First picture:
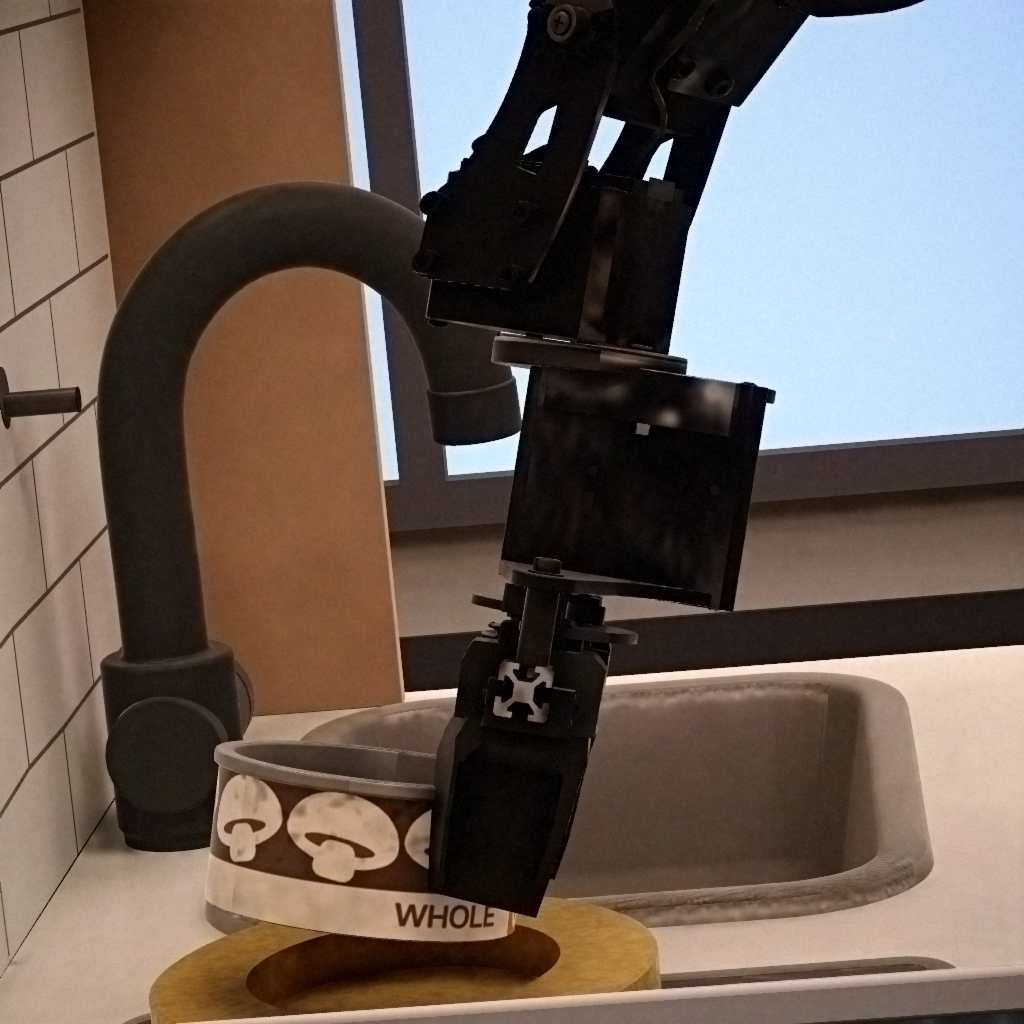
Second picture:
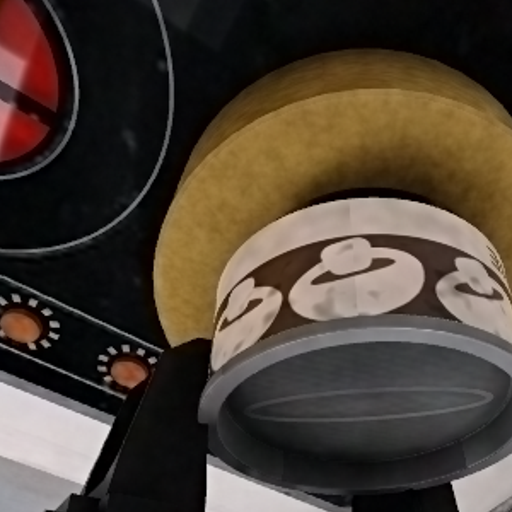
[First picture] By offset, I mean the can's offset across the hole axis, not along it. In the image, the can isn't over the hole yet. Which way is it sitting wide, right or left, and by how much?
Left, 8 mm
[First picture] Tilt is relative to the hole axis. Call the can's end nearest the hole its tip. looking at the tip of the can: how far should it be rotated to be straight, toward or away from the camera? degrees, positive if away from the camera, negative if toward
+7.3°
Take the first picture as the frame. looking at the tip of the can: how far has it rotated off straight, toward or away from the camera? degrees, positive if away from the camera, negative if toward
-7.3°
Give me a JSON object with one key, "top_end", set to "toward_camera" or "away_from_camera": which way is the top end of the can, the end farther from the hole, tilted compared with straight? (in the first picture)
{"top_end": "away_from_camera"}
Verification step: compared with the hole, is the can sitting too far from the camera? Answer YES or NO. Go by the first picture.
NO
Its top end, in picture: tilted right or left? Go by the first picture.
right
